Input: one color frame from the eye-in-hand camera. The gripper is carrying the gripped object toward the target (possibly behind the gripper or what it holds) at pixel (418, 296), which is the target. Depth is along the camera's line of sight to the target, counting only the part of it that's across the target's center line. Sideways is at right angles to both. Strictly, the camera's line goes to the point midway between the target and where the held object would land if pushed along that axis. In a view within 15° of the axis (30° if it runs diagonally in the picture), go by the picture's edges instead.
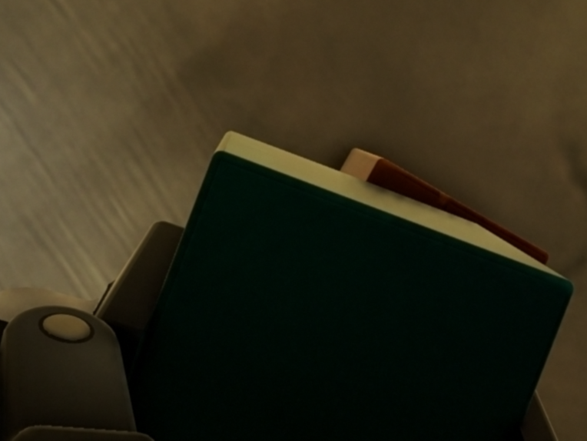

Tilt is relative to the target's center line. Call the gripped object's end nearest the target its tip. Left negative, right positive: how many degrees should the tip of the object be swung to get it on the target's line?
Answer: -2°
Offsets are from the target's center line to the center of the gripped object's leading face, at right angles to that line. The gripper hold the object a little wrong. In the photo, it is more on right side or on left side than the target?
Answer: Left side
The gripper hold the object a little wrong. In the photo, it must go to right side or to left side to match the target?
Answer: Right side
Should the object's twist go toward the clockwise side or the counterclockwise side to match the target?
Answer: clockwise
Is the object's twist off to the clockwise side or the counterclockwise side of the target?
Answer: counterclockwise
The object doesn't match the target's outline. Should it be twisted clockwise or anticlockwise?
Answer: clockwise
